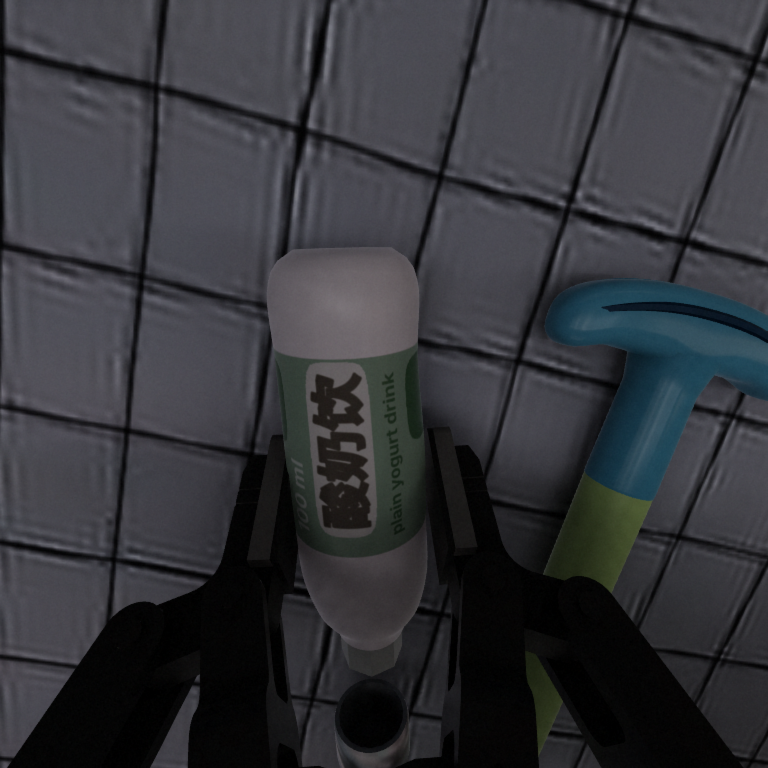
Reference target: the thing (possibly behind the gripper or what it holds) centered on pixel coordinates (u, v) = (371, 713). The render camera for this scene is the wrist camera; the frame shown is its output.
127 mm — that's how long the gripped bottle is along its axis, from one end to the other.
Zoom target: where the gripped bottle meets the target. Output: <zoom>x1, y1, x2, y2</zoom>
<zoom>160, 418, 510, 768</zoom>
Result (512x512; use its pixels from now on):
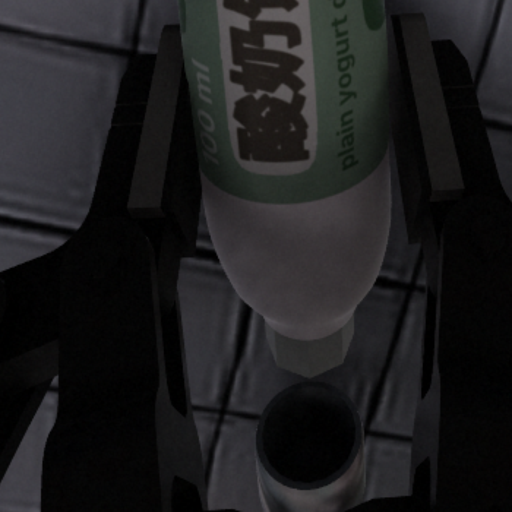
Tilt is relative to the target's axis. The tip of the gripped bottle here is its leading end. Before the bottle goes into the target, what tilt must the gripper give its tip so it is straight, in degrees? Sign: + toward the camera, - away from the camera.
+5°
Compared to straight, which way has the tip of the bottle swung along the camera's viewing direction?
Away from the camera
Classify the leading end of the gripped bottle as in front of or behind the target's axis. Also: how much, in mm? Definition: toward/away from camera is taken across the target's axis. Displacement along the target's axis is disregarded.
behind, 4 mm
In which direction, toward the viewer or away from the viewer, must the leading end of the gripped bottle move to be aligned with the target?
toward
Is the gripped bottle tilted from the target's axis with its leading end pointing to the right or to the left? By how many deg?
left, 1 deg
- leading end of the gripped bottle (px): [310, 334]
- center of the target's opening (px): [309, 431]
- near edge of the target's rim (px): [313, 482]
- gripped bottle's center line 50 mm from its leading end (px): [297, 151]
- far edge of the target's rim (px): [305, 387]
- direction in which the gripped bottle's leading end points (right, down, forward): [0.04, 0.95, 0.32]
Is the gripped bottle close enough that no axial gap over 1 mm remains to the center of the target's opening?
no
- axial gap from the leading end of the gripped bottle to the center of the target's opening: 22 mm
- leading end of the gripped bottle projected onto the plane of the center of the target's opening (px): [316, 411]
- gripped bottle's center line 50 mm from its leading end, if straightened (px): [293, 138]
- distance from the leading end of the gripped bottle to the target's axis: 5 mm
